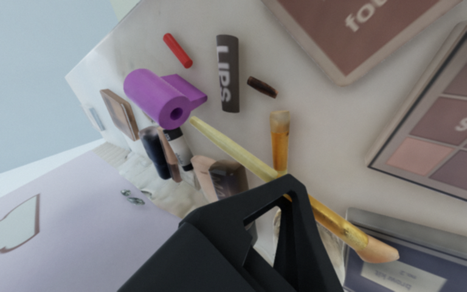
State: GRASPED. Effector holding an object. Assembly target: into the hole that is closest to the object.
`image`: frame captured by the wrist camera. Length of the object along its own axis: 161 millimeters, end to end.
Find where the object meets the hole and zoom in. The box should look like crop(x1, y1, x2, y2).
crop(140, 60, 240, 160)
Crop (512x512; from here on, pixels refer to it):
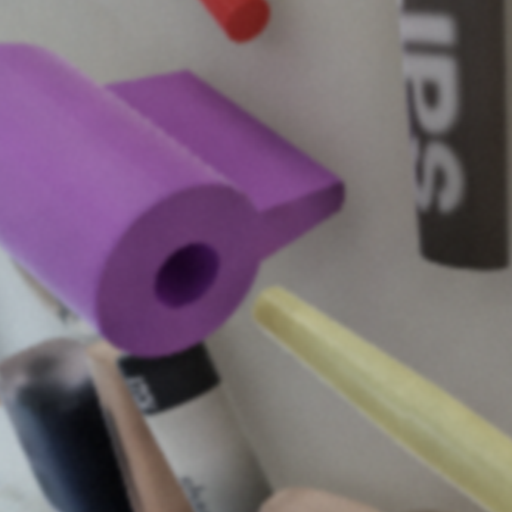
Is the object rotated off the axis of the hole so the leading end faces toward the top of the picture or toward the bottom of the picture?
Down
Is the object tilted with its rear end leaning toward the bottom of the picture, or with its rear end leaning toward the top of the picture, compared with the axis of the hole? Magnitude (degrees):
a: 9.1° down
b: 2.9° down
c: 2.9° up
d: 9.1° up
c
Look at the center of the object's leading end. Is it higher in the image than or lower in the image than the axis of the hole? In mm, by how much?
Higher, 4.4 mm
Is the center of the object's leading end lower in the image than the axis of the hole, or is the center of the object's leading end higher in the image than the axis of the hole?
Higher
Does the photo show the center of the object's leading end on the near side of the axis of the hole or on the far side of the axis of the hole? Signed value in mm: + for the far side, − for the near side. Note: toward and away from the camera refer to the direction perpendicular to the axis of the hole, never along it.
+3.7
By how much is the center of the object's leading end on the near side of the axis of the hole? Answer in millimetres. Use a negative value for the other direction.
-3.7
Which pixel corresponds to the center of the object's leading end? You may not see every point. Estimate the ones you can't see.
(264, 302)
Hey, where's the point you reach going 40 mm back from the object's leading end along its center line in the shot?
(460, 441)
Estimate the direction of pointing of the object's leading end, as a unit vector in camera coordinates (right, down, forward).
[-0.80, -0.56, 0.19]
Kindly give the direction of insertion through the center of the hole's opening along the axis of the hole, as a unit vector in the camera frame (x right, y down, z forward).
[-0.77, -0.60, 0.23]
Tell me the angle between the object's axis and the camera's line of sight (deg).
59.4°
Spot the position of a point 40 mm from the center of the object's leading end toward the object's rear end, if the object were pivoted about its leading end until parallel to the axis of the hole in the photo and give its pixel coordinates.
(450, 450)
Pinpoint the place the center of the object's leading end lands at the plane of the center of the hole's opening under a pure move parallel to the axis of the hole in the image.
(217, 264)
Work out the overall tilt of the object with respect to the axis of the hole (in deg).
3.7°
